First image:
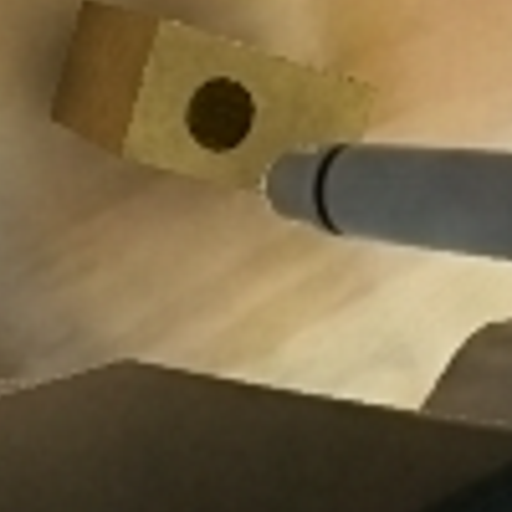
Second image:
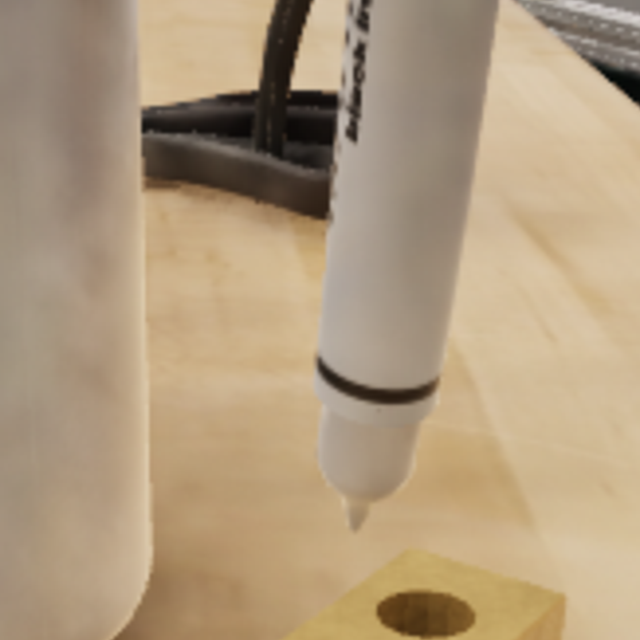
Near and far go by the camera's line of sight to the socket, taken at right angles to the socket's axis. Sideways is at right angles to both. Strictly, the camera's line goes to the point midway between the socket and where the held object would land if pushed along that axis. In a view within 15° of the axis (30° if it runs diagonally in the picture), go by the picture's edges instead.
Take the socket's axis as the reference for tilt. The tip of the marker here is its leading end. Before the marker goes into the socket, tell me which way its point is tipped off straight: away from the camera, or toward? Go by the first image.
Toward
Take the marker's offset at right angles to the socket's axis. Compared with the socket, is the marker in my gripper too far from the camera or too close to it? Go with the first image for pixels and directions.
It's too far from the camera.
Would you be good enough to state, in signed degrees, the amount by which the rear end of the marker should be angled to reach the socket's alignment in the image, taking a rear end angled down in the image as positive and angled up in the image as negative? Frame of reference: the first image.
+11°
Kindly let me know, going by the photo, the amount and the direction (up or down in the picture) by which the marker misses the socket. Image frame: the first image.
Down, 5.9 mm
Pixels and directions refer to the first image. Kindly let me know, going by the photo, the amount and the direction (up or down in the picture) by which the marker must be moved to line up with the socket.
Up, 5.9 mm
